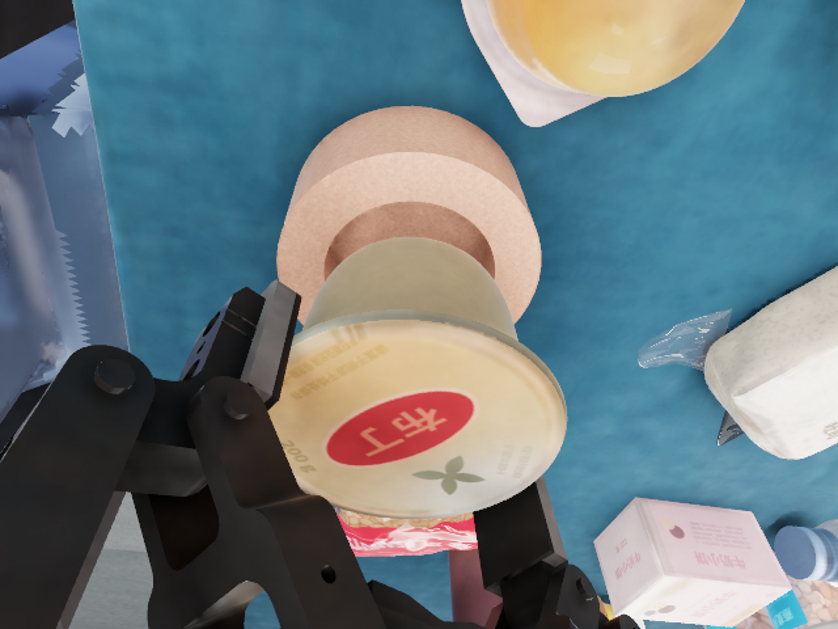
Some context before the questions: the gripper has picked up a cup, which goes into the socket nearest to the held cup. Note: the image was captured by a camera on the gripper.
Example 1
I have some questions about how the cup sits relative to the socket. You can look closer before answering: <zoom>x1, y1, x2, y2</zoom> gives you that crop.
<zoom>140, 30, 600, 490</zoom>
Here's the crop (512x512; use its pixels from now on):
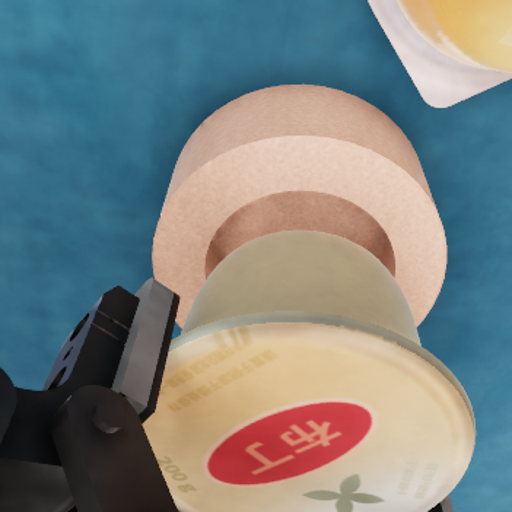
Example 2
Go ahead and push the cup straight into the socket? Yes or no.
No. Swing the cup's back end 3 deg to the right, pivoting on its leading end. Move the cup 1.23 cm away from the viewer. Then guide it straight in.
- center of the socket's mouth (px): (300, 275)
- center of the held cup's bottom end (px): (302, 308)
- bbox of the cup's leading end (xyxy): [207, 227, 397, 374]
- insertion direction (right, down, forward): [-0.03, -0.65, 0.76]
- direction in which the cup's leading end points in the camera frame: [0.02, -0.65, 0.76]
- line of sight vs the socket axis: 37 deg
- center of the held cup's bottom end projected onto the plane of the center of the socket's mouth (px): (300, 244)
